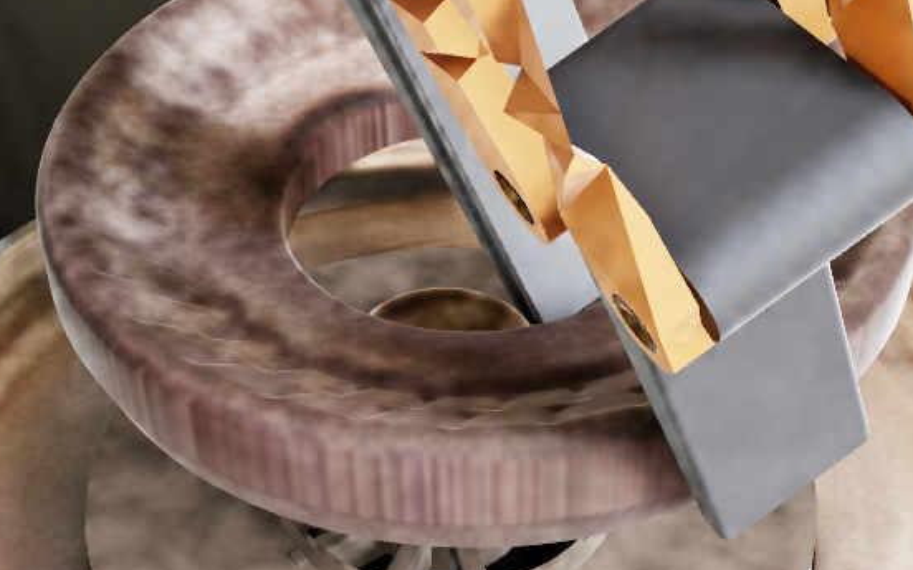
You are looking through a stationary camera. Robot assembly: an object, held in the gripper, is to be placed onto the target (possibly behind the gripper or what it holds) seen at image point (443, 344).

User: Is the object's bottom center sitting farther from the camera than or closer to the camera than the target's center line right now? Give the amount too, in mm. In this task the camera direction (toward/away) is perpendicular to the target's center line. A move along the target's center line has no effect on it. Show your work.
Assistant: Bottom at (474, 244), target at (443, 344)
Gap along the axis ≈ 8.8 mm
Pushed straight on, it lands at (474, 290)
Its miss has a component of 53.2 px farther from the camera
Scale that way ≈ 4.56 px/mm
Offset = 53.2 / 4.56 = 11.7 mm
Answer: 11.7 mm farther
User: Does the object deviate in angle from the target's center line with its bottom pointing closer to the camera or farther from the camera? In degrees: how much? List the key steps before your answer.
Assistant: If it were straight, the object would be seen about 51° from end-on
It's seen about 50° from end-on
Its top leans 51 - 50 = 1° closer to the camera, so its bottom points farther from the camera
Answer: 1° farther
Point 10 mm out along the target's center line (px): (442, 291)
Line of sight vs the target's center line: 47°
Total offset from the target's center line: 12.6 mm
